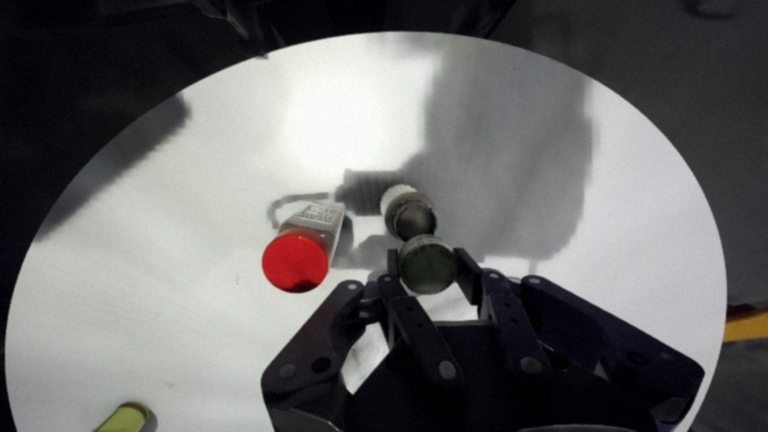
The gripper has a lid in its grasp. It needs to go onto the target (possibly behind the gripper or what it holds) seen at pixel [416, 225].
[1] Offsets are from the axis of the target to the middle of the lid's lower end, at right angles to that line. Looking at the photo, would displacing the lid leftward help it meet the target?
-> Yes

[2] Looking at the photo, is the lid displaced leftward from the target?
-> No

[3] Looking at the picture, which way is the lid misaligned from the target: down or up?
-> Down

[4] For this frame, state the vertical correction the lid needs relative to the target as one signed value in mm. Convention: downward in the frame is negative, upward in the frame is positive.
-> +19 mm
